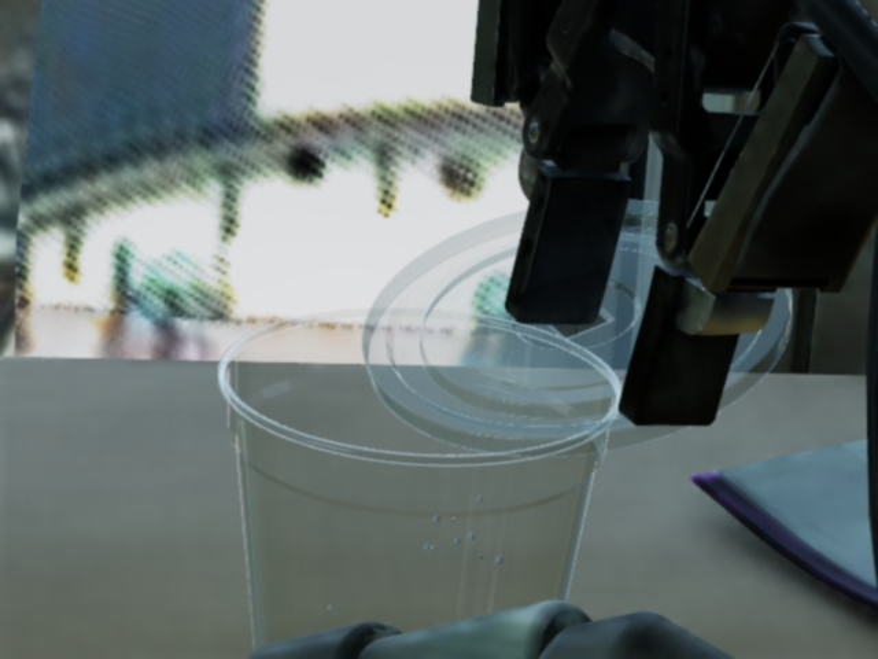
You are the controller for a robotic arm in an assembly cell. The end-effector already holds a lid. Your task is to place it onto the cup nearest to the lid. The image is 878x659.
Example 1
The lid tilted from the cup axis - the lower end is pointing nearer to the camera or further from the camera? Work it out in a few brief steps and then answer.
If it were straight, the lid would be seen about 69° from end-on
It's seen about 57° from end-on
Its top leans 69 - 57 = 12° nearer to the camera, so its lower end points further from the camera
Final answer: Further
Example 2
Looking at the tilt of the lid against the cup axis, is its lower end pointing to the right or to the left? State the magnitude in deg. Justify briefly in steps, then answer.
Lower end at (578, 331)
10 mm back along its center line: (572, 295)
If it were straight, that would be at (581, 290)
The difference has a component of 8.4 px to the left
At about 4.38 px/mm, that's 8.4 / 4.38 = 1.9 mm
Its top leans asin(1.9 / 10) = 11° that way, so its lower end points to the right
Final answer: Right, 11°
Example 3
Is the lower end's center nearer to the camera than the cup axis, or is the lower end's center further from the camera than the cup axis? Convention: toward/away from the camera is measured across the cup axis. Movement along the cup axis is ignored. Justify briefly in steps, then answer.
Lower end at (578, 331), cup at (421, 378)
Gap along the axis ≈ 18.0 mm
Pushed straight on, it lands at (572, 404)
Its miss has a component of 15.0 px nearer to the camera
Scale that way ≈ 1.59 px/mm
Offset = 15.0 / 1.59 = 9.4 mm
Final answer: Nearer
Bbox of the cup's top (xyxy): [216, 305, 621, 458]
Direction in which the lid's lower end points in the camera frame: [0.14, 0.83, 0.54]
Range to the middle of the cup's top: 82.4 cm
